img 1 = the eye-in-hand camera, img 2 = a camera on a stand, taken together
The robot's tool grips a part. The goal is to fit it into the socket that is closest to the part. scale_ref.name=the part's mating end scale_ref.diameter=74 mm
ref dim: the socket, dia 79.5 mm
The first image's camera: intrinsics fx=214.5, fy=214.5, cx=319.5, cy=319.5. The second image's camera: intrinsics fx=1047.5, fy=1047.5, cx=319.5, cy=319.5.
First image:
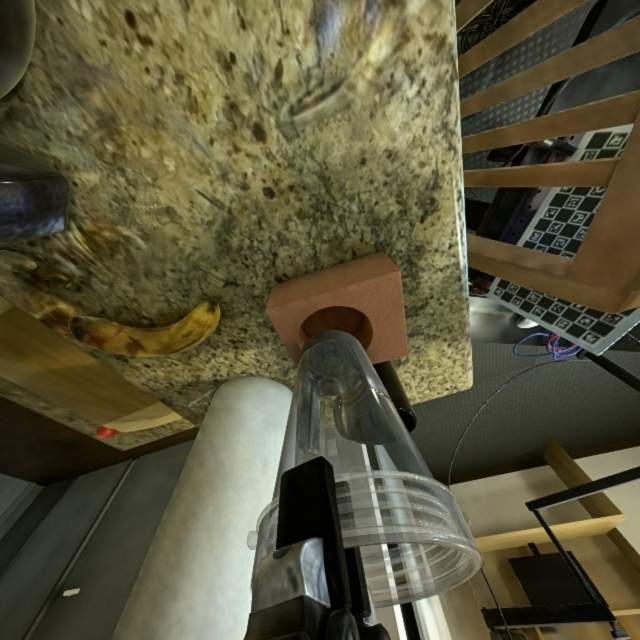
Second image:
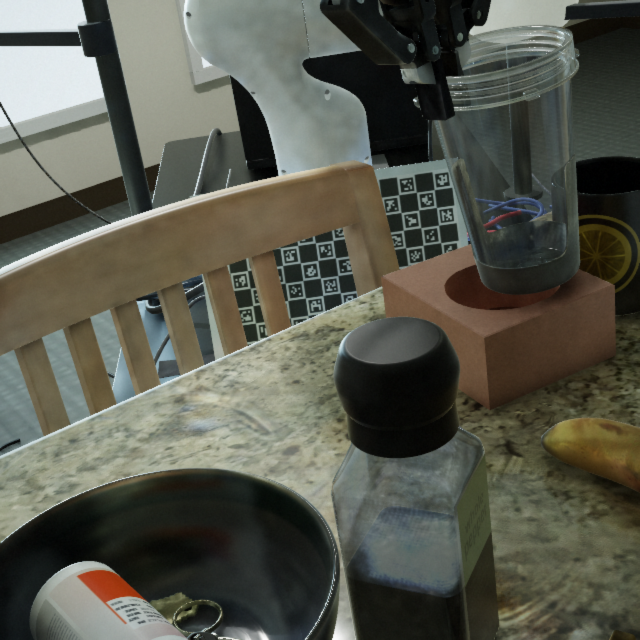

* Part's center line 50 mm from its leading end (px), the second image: [519, 207]
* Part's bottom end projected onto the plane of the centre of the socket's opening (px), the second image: [530, 280]
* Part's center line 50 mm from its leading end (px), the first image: [336, 391]
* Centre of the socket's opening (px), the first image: [335, 338]
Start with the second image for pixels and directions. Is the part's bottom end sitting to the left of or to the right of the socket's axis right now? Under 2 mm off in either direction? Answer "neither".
Right
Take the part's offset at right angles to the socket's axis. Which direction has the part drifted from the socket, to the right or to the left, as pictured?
It has drifted to the right.
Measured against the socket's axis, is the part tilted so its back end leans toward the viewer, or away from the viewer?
Toward
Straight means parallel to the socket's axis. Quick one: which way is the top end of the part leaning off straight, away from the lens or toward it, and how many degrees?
Toward the lens, 1.7°
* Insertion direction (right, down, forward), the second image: [0.14, 0.88, 0.45]
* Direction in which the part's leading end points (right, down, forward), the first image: [-0.05, -0.48, 0.88]
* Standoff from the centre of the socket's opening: 6.2 mm
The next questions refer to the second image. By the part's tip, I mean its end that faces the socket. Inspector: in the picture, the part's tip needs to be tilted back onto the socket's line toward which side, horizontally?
Left
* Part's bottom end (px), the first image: [331, 356]
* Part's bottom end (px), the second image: [530, 272]
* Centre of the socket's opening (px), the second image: [501, 283]
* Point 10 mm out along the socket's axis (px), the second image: [500, 270]
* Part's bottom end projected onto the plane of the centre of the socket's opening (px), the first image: [330, 352]
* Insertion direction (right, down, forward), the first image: [-0.05, -0.57, 0.82]
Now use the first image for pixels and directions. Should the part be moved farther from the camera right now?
No
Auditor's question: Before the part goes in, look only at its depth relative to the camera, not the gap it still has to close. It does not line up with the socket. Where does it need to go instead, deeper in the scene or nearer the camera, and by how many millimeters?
Nearer the camera, 19.0 mm
